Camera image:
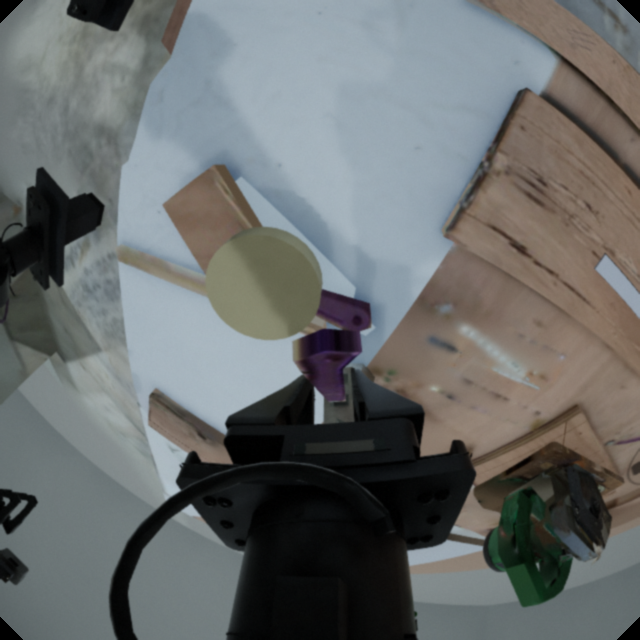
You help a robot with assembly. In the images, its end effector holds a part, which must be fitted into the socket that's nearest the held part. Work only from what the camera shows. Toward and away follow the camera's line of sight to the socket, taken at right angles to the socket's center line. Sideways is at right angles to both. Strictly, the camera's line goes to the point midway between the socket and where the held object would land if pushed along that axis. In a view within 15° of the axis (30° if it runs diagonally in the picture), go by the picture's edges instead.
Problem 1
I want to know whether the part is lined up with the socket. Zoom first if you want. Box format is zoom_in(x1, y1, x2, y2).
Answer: zoom_in(280, 330, 380, 430)
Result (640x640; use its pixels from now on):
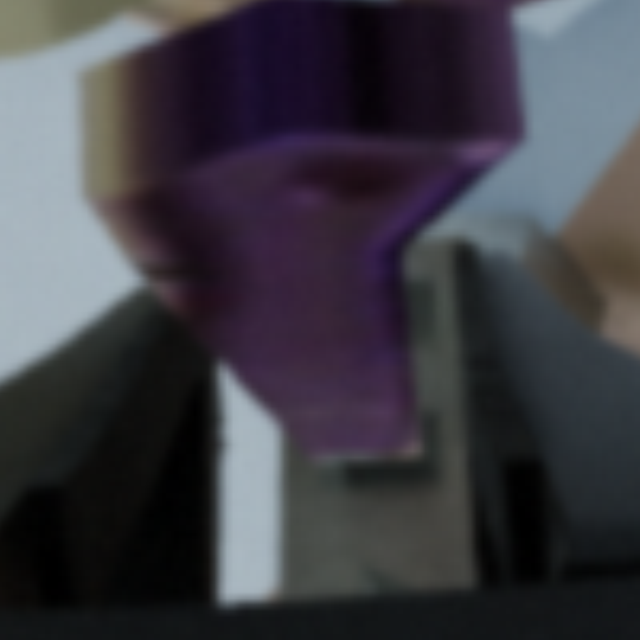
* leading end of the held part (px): (365, 425)
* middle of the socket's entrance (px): (379, 451)
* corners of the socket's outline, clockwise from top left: (319, 420), (438, 411), (440, 482), (319, 490)
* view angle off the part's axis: 11 degrees
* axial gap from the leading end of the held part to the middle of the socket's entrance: 6.0 mm
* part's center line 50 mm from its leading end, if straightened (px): (288, 254)
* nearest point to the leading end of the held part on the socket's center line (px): (371, 434)
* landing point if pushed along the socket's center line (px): (372, 442)
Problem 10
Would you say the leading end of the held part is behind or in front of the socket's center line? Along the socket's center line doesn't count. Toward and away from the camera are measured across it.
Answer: behind
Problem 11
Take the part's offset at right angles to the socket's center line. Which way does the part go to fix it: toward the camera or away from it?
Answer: Toward the camera, 1.5 mm.
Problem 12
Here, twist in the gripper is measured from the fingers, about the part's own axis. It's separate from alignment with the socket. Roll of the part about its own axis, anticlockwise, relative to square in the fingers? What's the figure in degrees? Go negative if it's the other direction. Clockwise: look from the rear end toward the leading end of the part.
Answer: 1
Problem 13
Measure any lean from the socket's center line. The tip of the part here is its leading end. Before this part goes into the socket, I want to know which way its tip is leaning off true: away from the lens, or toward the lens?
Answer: Away from the lens
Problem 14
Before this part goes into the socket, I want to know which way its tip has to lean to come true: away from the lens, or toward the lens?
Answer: Toward the lens
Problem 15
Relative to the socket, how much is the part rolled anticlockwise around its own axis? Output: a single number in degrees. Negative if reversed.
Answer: 2
